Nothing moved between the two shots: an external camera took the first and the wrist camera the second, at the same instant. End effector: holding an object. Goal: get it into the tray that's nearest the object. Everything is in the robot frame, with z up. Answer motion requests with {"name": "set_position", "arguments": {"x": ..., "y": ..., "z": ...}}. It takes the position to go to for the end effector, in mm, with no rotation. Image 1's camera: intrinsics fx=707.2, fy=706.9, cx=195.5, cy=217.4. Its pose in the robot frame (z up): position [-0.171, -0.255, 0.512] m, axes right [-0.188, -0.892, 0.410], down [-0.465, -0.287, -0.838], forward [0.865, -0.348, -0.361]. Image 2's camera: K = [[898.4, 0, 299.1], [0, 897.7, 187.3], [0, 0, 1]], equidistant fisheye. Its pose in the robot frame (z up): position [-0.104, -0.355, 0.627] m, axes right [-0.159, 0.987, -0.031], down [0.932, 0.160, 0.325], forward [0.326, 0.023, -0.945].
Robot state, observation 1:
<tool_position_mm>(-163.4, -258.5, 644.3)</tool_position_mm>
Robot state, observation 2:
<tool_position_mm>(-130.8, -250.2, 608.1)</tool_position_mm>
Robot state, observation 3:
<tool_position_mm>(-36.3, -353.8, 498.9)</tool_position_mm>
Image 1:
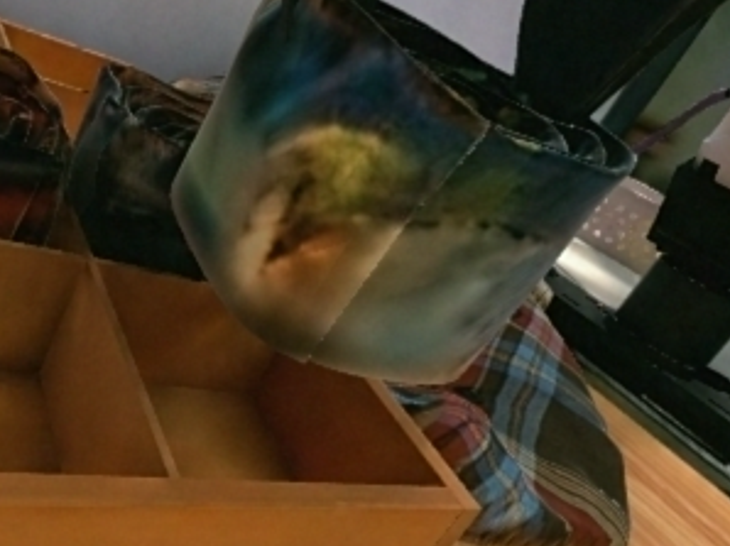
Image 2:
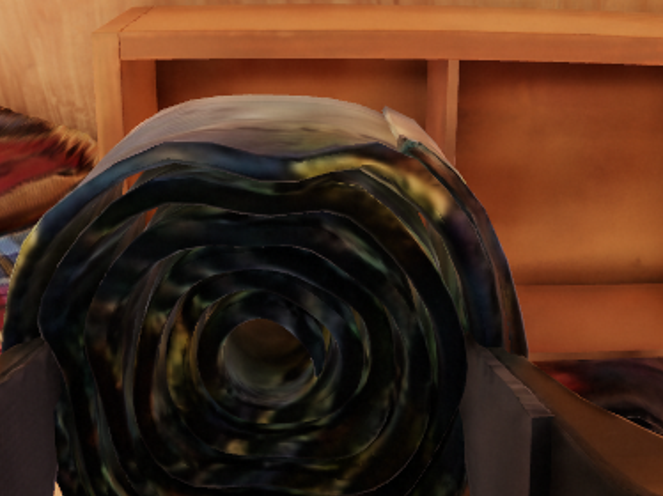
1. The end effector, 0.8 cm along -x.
{"name": "set_position", "arguments": {"x": -44.3, "y": -353.8, "z": 498.9}}

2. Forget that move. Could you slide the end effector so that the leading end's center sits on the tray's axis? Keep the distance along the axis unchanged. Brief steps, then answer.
Now at (-36.3, -353.8, 498.9)
Move by (-0.6, -0.4, 0.0)
x: -36.3 - 0.6 = -36.9
y: -353.8 - 0.4 = -354.2
z: 498.9 + 0.0 = 498.9
Answer: {"name": "set_position", "arguments": {"x": -36.9, "y": -354.2, "z": 498.9}}

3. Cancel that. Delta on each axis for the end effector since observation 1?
(127.1, -95.3, -145.4)
